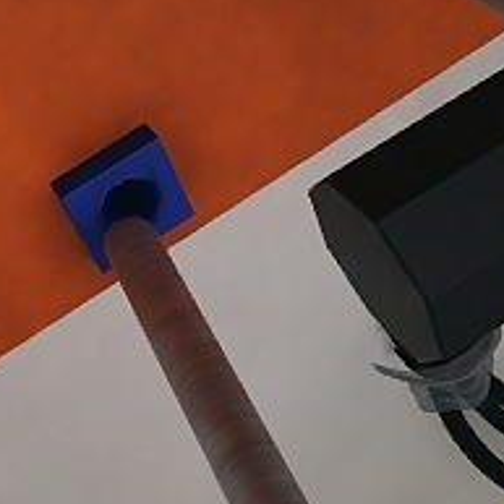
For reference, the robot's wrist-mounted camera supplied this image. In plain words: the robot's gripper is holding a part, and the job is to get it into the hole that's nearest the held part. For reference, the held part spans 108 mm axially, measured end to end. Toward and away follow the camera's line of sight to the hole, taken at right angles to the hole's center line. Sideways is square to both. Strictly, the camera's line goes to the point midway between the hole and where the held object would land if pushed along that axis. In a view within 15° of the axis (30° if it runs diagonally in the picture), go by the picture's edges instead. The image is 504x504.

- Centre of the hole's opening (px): (130, 207)
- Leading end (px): (123, 228)
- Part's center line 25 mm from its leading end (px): (180, 337)
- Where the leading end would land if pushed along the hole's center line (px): (113, 216)
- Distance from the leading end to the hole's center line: 2.9 mm
